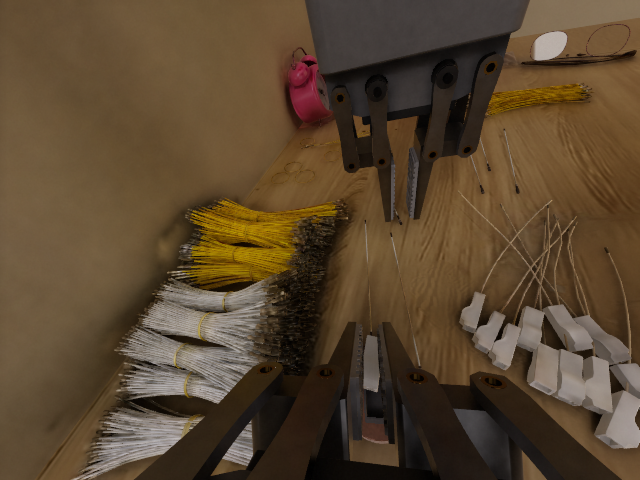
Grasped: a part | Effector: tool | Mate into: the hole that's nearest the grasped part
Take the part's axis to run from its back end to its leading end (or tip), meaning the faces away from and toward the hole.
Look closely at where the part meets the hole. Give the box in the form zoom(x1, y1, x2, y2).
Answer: zoom(320, 290, 460, 430)
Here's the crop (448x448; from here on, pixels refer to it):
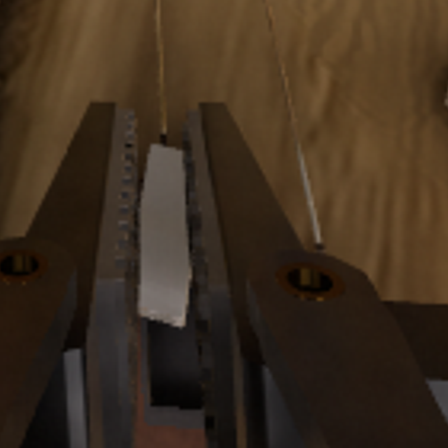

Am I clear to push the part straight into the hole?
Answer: No. Turn the part 11.9° counterclockwise, as seen from its back end. Shift the part 11 mm toward the bottom of the picture. Then slide it straight in.
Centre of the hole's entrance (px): (176, 311)
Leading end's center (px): (166, 236)
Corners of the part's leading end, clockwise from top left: (151, 155), (204, 167), (184, 328), (125, 310)
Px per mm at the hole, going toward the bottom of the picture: 6.6
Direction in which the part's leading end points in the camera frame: [0.18, 0.66, 0.73]

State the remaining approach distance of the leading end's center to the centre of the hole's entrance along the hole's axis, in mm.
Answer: Hard to tell when looking along the axis: about 0 to 17 mm. A side view would help.
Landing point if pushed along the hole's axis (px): (168, 246)
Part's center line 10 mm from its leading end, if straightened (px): (164, 219)
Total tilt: 1.5°
